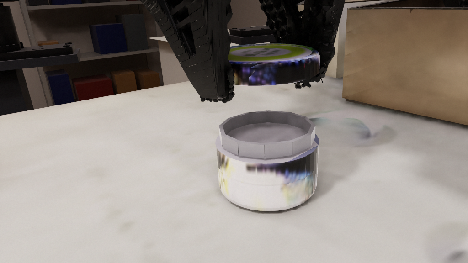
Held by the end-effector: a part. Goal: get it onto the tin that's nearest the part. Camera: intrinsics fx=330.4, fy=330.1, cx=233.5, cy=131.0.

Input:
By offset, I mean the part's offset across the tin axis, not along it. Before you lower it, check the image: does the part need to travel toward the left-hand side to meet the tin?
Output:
No

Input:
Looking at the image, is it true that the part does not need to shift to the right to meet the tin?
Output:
No

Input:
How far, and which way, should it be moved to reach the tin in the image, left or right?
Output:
1 mm right

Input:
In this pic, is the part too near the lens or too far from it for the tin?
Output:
Too far

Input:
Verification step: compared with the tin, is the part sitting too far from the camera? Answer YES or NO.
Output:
YES

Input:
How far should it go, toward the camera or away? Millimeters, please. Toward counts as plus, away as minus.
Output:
+2 mm
